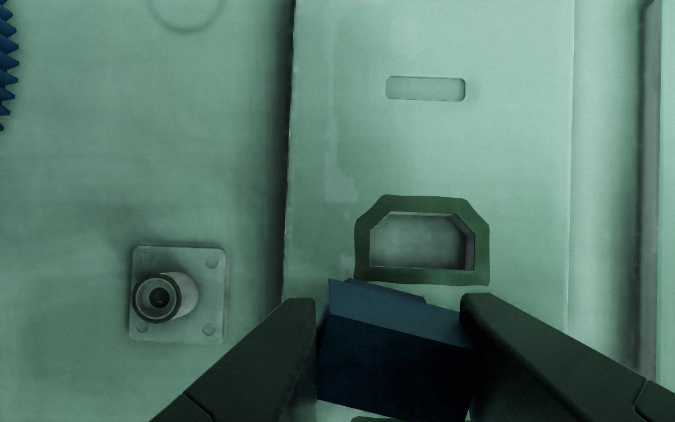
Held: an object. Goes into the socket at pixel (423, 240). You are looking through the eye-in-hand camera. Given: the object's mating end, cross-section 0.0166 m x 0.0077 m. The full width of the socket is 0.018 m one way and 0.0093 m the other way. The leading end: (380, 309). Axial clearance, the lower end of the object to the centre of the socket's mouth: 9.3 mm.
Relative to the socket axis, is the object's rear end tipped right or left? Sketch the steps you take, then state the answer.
Leading end at (380, 309)
20 mm back along its center line: (391, 355)
If it were straight, that would be at (384, 319)
The difference has a component of 7.3 px right
At about 7.27 px/mm, that's 7.3 / 7.27 = 1.0 mm
Its rear end leans asin(1.0 / 20) = 3° that way, so its leading end points left
Final answer: right

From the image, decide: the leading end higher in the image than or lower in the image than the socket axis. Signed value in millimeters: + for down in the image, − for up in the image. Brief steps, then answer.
Leading end at (380, 309), socket at (423, 240)
Gap along the axis ≈ 9.3 mm
Pushed straight in, it lands at (378, 305)
Its miss has a component of 65.5 px down in the image
Scale that way ≈ 5.72 px/mm
Offset = 65.5 / 5.72 = 11.5 mm
Final answer: 11.5

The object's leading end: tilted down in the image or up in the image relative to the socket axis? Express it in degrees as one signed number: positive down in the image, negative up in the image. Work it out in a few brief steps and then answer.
Leading end at (380, 309)
20 mm back along its center line: (391, 355)
If it were straight, that would be at (384, 319)
The difference has a component of 36.7 px down in the image
At about 7.32 px/mm, that's 36.7 / 7.32 = 5.0 mm
Its rear end leans asin(5.0 / 20) = 14° that way, so its leading end points up in the image
Final answer: -14

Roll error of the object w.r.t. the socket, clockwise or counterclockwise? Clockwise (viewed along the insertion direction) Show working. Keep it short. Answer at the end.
Across its leading end, its midline runs from (331, 296) to (428, 321)
Matched to the socket, that would run from (329, 306) to (430, 312)
So it's rolled about 11° clockwise
Final answer: clockwise
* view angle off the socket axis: 5 degrees
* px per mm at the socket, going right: 5.7
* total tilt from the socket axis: 15 degrees
